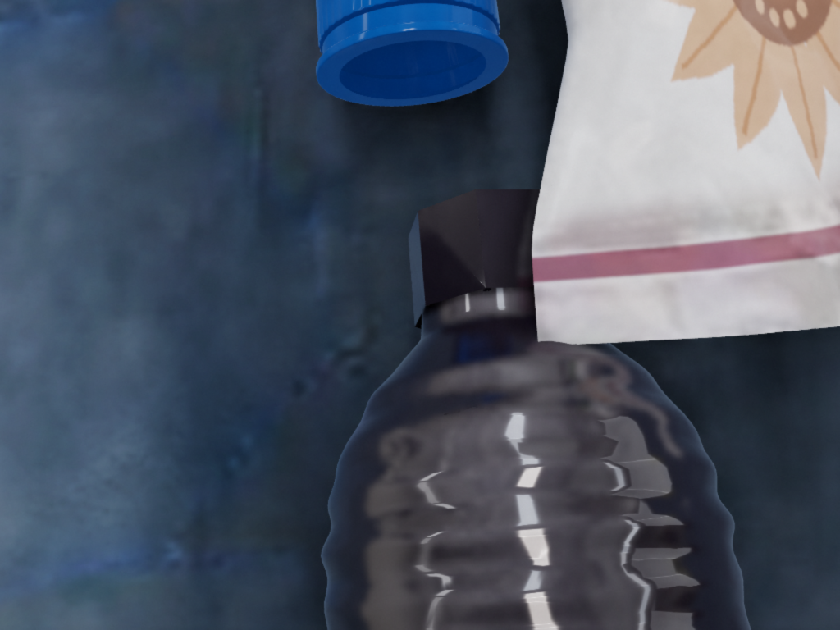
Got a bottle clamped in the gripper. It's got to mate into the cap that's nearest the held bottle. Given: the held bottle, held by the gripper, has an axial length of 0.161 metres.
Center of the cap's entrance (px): (412, 72)
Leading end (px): (490, 224)
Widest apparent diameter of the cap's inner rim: 147 px
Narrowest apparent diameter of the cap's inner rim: 56 px
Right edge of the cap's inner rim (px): (486, 63)
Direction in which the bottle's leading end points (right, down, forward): [-0.07, -0.95, 0.30]
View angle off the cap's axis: 68°
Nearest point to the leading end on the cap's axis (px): (429, 242)
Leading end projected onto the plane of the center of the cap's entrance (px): (470, 42)
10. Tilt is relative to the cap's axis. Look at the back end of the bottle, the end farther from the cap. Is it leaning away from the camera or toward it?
Toward it
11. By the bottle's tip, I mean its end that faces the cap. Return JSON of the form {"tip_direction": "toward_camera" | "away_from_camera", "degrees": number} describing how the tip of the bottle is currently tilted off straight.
{"tip_direction": "away_from_camera", "degrees": 11}
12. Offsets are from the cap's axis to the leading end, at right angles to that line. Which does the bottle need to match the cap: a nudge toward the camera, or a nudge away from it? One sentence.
It needs a nudge away from the camera.
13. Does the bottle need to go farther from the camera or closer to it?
Farther from the camera, by 9.1 mm.
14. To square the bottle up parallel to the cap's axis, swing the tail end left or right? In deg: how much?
Right, 1°
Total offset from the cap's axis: 13.5 mm
